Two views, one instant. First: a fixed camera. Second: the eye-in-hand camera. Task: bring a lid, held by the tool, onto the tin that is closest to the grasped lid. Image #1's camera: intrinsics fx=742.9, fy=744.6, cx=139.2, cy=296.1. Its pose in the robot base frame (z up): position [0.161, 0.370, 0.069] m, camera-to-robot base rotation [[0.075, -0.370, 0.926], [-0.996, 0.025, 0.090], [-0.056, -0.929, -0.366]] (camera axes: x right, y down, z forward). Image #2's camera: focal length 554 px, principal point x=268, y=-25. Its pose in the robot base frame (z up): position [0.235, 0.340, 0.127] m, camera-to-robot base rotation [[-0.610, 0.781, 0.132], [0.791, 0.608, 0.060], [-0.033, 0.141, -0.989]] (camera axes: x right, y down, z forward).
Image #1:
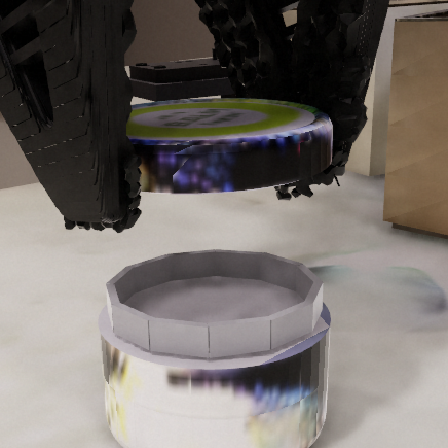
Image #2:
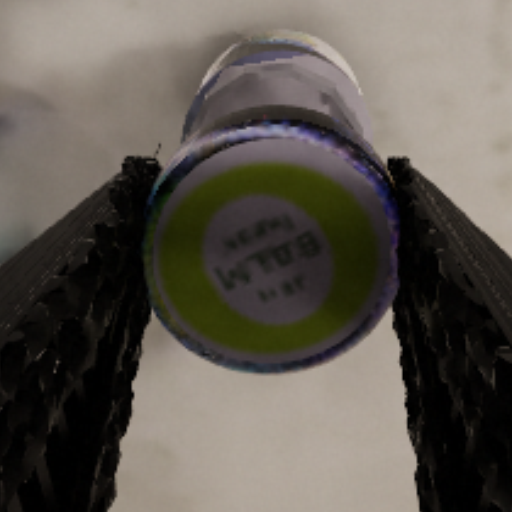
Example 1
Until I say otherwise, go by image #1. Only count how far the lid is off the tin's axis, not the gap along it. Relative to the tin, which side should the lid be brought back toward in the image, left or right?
Right

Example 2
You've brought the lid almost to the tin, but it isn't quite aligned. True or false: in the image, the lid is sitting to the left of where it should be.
True

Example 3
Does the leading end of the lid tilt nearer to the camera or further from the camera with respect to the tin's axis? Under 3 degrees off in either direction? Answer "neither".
neither

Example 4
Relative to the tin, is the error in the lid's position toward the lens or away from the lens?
Away from the lens

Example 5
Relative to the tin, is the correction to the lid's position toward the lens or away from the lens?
Toward the lens
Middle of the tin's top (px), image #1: x=212, y=282
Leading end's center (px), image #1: x=201, y=161
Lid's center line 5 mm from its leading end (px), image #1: x=200, y=129
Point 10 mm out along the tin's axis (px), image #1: x=211, y=223
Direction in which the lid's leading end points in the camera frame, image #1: [0.05, 0.92, 0.38]
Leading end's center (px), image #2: x=271, y=228
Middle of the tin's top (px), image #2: x=275, y=157
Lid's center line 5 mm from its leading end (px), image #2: x=270, y=247
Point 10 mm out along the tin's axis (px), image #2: x=274, y=183
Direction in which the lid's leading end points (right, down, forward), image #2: [0.03, -0.12, 0.99]
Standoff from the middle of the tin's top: 19.7 mm
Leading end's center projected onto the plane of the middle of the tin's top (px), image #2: x=274, y=169
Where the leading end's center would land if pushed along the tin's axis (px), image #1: x=204, y=278
